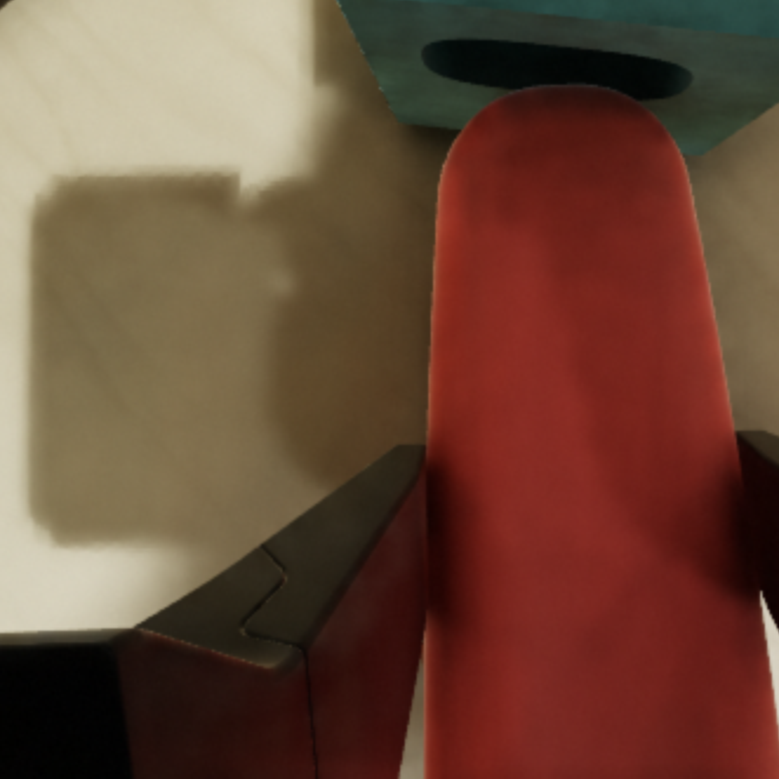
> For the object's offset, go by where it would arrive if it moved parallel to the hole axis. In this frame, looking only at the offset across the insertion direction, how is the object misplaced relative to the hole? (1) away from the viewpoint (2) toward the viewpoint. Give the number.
1
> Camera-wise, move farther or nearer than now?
Nearer
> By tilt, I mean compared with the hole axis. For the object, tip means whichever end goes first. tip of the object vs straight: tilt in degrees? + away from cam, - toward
+7°
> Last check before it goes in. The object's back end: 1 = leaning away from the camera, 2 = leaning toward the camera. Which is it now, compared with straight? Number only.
2
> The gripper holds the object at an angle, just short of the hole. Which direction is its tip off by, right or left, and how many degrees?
Left, 9 degrees
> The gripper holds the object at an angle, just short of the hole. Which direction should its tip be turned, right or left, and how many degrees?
Right, 9 degrees
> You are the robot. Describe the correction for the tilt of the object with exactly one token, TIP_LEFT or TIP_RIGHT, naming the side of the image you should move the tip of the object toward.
TIP_RIGHT
